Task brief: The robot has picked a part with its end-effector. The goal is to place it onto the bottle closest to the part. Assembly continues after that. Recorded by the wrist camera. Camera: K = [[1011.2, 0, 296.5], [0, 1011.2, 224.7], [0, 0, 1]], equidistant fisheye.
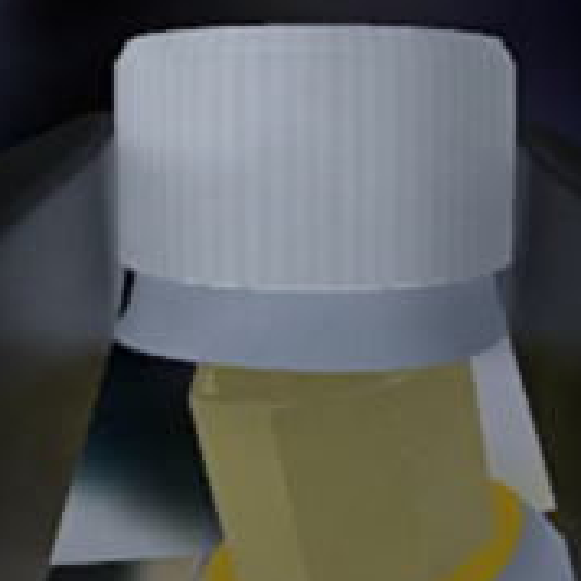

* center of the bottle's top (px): (326, 352)
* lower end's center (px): (314, 323)
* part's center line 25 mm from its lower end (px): (315, 56)
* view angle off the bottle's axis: 73°
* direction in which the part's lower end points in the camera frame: [0.00, 0.99, 0.11]
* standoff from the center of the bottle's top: 7 mm
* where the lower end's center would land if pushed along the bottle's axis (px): (328, 388)
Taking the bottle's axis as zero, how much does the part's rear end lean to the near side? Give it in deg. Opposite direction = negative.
-4
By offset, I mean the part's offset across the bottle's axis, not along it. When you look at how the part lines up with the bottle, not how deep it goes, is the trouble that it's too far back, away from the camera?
No
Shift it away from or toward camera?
Away
